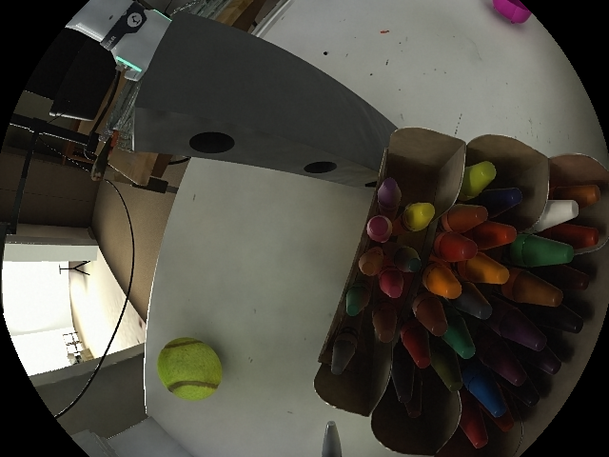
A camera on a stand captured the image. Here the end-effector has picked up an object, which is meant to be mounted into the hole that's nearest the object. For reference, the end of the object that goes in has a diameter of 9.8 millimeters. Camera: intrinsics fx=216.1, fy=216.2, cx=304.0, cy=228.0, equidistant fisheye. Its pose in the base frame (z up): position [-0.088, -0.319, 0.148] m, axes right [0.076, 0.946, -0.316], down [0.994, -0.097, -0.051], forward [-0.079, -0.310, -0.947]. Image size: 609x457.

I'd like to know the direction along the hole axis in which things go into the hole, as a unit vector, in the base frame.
[-1.00, 0.00, 0.00]

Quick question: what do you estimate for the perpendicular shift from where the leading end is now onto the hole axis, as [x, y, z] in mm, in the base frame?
[0.0, -0.2, -10.4]

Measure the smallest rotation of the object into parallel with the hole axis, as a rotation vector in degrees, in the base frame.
[0, 0, 0]

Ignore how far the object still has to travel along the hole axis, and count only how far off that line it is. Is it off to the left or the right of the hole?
left

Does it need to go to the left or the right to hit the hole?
right

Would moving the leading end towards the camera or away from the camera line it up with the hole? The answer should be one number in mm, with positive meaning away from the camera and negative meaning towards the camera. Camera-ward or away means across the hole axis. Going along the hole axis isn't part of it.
+10.1

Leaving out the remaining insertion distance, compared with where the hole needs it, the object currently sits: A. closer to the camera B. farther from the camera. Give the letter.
A
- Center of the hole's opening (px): (320,167)
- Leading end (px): (331,422)
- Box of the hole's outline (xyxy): [303, 161, 337, 173]
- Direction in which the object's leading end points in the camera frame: [-0.07, -0.99, 0.09]
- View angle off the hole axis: 70°
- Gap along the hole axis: 100.2 mm
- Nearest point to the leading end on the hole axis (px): (336,407)
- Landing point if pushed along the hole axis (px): (313,157)
